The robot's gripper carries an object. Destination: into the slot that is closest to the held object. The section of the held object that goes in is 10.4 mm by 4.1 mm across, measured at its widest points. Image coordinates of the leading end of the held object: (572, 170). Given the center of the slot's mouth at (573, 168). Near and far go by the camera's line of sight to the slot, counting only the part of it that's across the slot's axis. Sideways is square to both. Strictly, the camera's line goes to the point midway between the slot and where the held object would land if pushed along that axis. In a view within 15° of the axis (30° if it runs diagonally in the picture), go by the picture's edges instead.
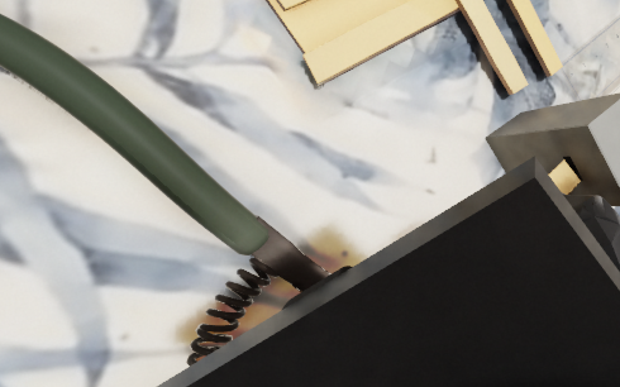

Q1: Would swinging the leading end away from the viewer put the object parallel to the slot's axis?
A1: yes
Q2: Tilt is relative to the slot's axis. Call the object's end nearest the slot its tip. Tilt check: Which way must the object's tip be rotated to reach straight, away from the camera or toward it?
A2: The tip must be rotated 8° away from the camera.
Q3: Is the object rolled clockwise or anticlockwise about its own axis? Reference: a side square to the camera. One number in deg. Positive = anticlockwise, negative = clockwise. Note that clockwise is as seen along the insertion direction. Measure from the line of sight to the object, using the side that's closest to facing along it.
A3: -4
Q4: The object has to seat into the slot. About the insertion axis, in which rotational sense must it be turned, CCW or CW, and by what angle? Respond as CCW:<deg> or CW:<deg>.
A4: CW:20
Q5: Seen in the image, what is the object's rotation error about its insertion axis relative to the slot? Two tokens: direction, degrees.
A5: anticlockwise 20
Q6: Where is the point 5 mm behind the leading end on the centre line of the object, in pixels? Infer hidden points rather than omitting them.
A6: (563, 179)
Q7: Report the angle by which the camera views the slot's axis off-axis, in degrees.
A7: 60
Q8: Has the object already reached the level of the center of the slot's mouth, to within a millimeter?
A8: yes
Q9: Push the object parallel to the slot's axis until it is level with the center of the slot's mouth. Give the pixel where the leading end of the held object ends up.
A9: (573, 169)
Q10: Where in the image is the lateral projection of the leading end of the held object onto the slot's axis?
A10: (571, 170)
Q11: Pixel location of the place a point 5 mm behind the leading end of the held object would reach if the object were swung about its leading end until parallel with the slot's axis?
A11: (563, 178)
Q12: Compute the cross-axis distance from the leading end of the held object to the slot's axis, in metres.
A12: 0.0004
